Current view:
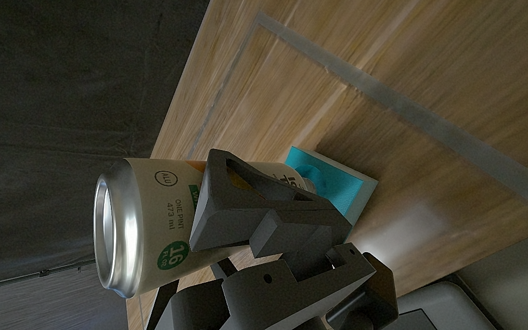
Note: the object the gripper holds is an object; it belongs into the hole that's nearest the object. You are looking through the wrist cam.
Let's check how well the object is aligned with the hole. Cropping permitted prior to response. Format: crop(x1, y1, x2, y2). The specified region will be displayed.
crop(190, 110, 400, 320)
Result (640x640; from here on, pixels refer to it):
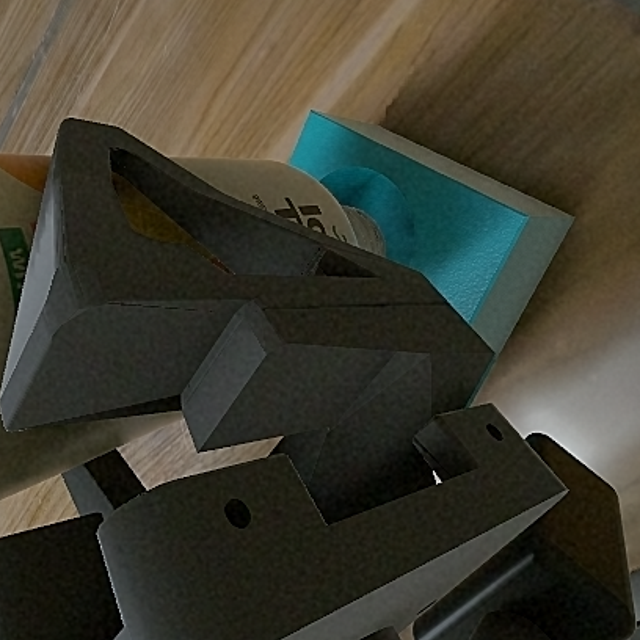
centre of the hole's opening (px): [352, 233]
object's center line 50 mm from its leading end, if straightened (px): [263, 254]
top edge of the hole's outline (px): [347, 167]

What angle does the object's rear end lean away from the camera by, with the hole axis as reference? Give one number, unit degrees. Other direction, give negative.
-1.4

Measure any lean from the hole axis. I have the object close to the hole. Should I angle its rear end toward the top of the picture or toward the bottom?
Top

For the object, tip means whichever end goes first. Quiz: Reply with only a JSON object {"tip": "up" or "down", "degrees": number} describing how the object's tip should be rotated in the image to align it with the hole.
{"tip": "down", "degrees": 3.4}
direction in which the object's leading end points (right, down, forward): [0.67, 0.01, 0.75]
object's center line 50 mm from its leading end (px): [267, 263]
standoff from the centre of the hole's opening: 1.5 mm
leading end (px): [347, 249]

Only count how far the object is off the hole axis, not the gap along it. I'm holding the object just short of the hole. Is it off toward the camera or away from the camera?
It's off away from the camera.

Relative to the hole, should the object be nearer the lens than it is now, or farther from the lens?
Nearer
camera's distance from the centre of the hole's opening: 23.3 cm
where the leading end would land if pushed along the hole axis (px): [349, 249]
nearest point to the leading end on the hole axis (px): [350, 233]
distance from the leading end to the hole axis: 6.4 mm
